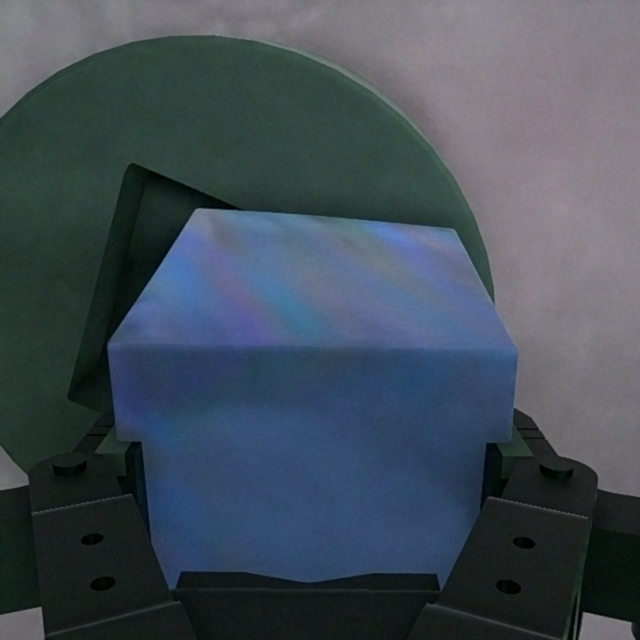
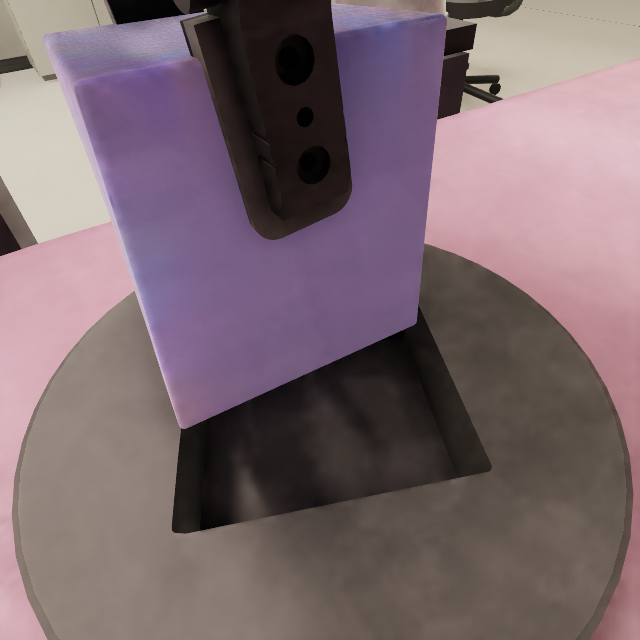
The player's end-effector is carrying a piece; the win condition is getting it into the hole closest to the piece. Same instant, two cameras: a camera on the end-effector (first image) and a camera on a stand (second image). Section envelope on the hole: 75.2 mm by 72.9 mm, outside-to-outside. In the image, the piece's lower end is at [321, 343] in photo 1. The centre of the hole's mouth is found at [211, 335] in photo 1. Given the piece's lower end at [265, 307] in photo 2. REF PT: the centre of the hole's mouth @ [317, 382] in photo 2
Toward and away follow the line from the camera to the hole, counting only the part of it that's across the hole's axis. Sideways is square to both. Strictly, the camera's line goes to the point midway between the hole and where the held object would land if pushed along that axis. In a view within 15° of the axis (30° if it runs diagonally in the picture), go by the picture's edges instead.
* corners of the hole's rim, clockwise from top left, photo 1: [129, 161], [383, 266], [283, 484], [58, 396]
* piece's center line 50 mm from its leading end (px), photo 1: [321, 436]
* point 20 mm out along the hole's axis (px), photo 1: [195, 364]
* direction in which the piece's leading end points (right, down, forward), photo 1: [0.01, -0.36, 0.93]
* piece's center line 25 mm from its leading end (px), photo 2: [252, 239]
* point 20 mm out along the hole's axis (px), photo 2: [313, 332]
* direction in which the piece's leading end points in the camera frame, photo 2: [0.07, 0.76, 0.64]
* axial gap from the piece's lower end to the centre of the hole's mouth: 4.6 mm
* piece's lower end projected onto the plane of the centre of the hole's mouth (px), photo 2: [267, 318]
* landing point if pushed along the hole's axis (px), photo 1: [323, 337]
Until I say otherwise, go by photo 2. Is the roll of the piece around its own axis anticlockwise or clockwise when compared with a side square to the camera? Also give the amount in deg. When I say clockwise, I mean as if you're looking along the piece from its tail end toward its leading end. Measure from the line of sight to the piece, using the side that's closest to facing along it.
anticlockwise, 16 degrees
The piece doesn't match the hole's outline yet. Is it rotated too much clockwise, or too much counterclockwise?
It's rotated too much counterclockwise.
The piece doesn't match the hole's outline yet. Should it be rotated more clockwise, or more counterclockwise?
It should be rotated more clockwise.
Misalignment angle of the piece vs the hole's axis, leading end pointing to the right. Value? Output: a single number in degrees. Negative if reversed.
1
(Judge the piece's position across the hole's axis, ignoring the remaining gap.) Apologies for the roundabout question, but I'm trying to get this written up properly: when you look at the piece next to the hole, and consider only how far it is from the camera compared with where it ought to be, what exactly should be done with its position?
Move it closer to the camera
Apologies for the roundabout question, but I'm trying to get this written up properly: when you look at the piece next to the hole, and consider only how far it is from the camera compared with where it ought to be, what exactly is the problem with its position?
It's too far from the camera
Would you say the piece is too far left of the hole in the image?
Yes
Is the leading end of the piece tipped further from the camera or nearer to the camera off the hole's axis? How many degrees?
nearer, 4 degrees
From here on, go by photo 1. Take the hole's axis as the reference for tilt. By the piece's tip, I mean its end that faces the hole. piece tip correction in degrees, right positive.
4
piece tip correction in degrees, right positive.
4
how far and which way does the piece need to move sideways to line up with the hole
29.4 mm left
